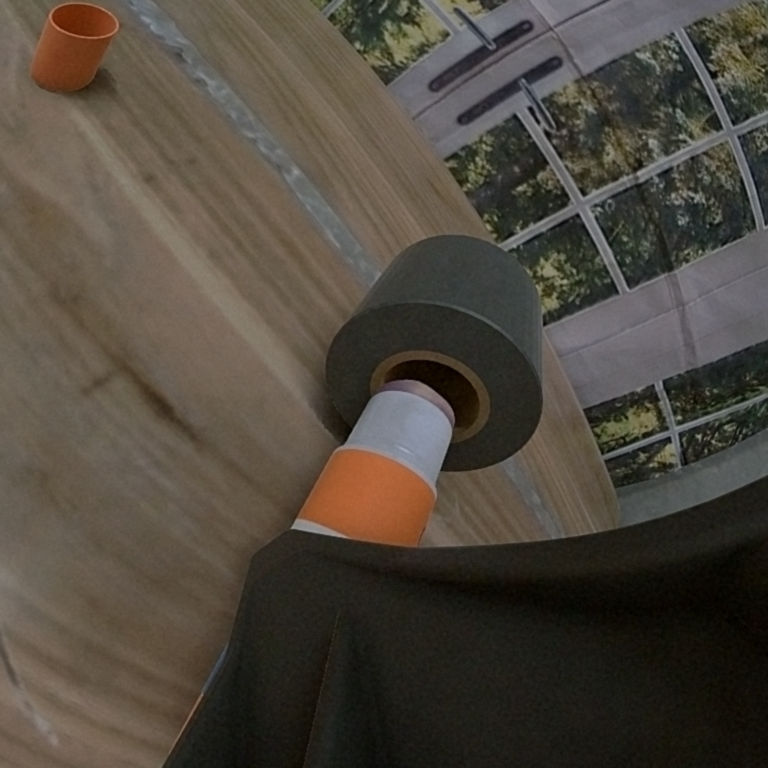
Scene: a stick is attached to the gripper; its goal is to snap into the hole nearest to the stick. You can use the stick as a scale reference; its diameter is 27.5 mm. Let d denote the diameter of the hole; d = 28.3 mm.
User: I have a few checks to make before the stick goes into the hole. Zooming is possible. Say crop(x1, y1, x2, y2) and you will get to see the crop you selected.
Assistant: crop(210, 270, 520, 580)
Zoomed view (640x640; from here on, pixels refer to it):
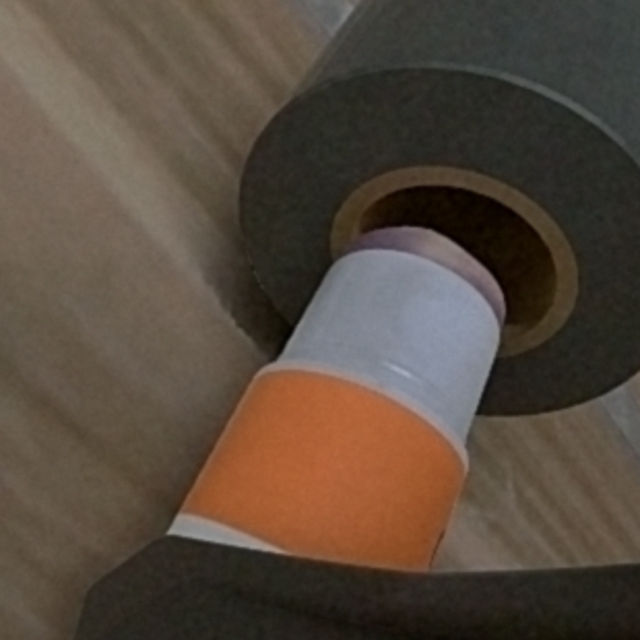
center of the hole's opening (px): (451, 271)
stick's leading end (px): (425, 281)
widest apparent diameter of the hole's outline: 213 px
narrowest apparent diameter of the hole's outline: 153 px
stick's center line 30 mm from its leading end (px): (338, 472)
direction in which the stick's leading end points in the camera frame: [0.37, -0.70, 0.61]
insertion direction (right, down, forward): [0.31, -0.63, 0.71]
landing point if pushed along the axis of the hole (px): (426, 277)
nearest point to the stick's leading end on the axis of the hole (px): (449, 276)
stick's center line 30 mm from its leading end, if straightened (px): (355, 463)

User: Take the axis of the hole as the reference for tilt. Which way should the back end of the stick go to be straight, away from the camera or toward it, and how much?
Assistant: Toward the camera, 7.2 degrees.

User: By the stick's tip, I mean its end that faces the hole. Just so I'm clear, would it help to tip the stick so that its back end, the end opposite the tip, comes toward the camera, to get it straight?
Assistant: Yes

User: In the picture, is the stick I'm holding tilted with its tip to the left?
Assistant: No

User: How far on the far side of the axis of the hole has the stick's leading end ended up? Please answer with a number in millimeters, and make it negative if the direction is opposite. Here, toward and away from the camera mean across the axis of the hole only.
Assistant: 2

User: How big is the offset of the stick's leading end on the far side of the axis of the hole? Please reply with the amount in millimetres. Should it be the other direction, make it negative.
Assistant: 2

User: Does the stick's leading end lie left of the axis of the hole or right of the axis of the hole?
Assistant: left

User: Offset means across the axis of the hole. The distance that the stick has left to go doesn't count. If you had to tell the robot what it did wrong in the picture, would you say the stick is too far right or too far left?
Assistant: I'd say it's too far left.
